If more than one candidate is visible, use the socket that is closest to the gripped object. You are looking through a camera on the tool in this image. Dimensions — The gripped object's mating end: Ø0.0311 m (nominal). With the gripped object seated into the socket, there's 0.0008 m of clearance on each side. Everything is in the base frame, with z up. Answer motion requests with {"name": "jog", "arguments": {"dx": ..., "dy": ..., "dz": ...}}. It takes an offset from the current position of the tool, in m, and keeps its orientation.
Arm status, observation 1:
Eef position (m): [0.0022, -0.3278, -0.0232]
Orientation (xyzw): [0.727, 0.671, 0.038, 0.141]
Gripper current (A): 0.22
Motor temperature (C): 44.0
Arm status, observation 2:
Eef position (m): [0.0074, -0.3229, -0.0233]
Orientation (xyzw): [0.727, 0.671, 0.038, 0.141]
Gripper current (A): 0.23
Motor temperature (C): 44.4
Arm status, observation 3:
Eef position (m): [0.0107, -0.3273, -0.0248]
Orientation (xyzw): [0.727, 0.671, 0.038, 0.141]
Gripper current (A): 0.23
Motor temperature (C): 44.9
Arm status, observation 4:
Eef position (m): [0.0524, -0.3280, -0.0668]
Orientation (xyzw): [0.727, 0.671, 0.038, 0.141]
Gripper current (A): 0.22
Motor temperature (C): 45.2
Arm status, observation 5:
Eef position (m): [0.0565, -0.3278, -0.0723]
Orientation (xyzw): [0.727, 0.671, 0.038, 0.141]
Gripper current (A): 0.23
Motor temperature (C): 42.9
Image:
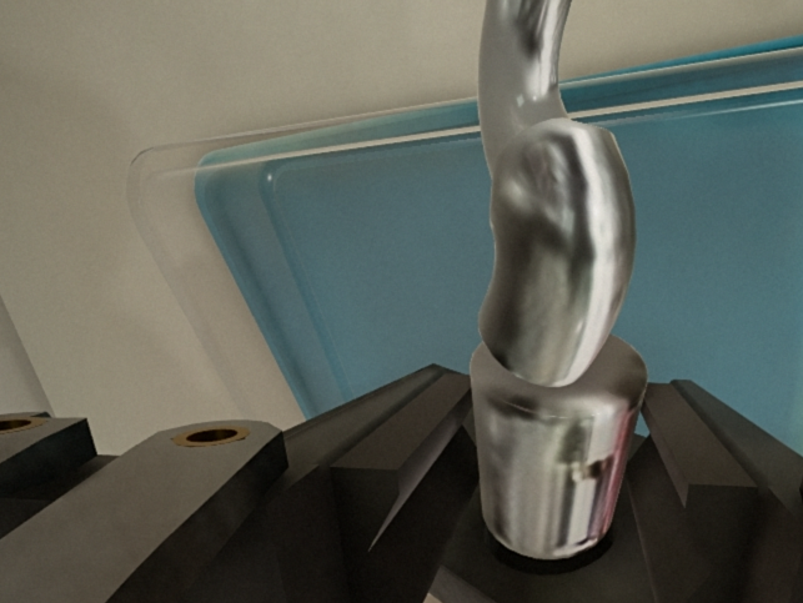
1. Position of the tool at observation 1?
[0.0022, -0.3278, -0.0232]
